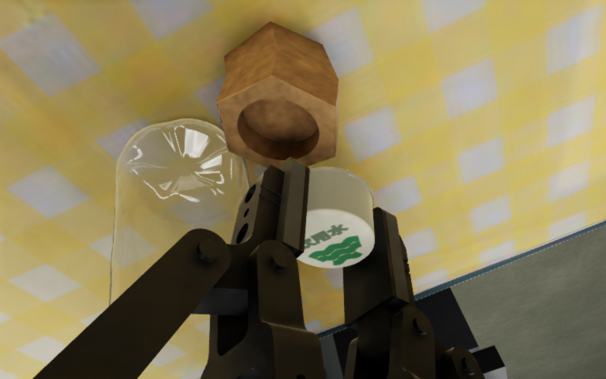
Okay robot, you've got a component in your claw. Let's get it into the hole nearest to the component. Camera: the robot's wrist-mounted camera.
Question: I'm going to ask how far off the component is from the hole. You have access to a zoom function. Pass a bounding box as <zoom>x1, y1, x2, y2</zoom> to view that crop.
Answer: <zoom>190, 0, 490, 300</zoom>
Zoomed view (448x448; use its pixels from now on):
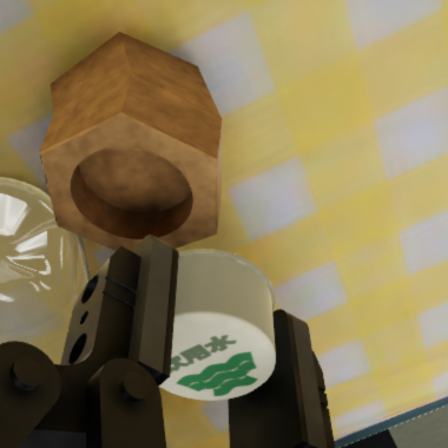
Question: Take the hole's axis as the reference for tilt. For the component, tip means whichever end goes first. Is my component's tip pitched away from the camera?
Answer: Yes.
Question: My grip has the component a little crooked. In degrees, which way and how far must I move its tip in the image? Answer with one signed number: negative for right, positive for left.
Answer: -2°
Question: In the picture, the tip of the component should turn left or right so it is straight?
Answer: right
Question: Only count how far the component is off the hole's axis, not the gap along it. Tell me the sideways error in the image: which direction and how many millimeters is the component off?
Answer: Right, 22.4 mm
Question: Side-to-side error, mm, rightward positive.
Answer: 22.4 mm
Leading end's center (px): (206, 297)
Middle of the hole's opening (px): (131, 196)
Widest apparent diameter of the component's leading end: 136 px
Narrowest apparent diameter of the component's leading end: 91 px
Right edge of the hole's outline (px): (192, 206)
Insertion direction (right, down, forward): [0.12, -0.76, 0.64]
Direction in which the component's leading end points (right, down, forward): [0.08, -0.72, 0.69]
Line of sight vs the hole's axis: 44°
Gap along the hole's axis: 31.1 mm
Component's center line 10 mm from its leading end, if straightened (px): (202, 332)
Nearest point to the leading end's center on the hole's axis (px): (110, 286)
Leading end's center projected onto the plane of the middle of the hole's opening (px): (216, 205)
